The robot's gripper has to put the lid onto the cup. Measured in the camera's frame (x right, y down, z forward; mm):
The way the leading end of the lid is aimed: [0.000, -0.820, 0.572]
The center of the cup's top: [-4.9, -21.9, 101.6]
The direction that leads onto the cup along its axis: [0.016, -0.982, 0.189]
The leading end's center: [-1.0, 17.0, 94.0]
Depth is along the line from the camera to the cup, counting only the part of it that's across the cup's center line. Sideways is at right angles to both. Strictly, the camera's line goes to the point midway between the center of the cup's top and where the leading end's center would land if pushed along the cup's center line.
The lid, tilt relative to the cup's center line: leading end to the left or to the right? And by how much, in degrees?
0°

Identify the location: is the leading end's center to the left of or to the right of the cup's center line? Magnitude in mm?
5 mm right

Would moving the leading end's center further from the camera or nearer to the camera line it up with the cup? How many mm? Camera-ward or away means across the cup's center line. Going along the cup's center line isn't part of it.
0 mm

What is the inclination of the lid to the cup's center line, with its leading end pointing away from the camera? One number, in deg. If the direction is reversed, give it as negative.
24
